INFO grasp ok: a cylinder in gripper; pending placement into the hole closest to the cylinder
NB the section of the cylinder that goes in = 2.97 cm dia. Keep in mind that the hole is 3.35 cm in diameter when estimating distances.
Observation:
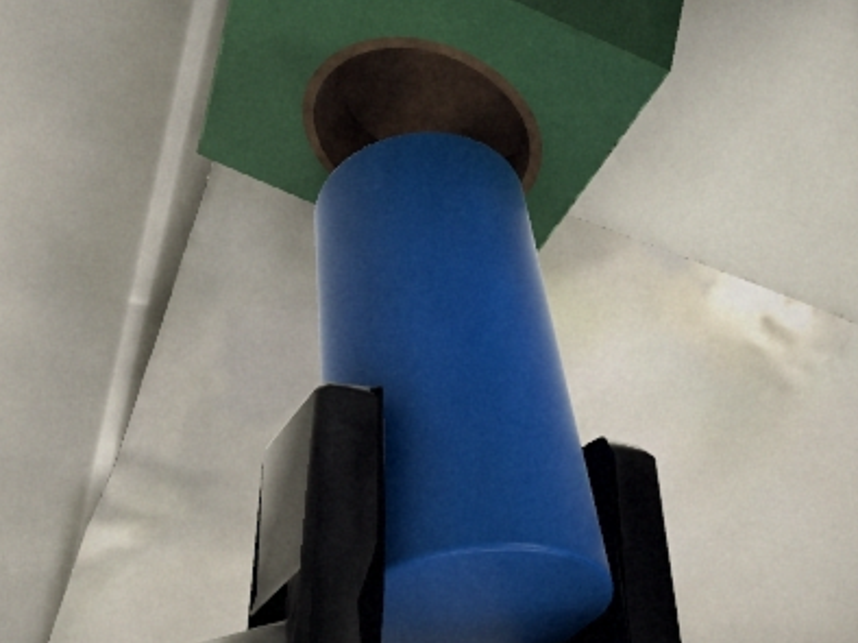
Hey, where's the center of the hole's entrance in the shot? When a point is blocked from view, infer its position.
(419, 139)
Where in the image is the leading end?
(418, 212)
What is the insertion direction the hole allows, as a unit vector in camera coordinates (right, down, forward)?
[0.28, -0.77, 0.57]
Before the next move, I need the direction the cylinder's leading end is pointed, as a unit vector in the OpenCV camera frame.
[-0.06, -0.77, 0.64]
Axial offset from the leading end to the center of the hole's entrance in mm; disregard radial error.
14.4 mm
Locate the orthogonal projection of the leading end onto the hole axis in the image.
(393, 206)
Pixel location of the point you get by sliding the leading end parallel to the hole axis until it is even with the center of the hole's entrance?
(443, 144)
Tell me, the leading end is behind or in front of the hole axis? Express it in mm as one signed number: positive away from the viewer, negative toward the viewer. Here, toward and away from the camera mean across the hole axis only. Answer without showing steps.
-0.8
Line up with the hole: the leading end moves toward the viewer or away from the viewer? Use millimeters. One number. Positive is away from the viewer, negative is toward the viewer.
0.8
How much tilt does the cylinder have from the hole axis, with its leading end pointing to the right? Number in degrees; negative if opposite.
-19
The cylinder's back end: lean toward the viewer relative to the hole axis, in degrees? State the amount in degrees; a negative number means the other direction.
8
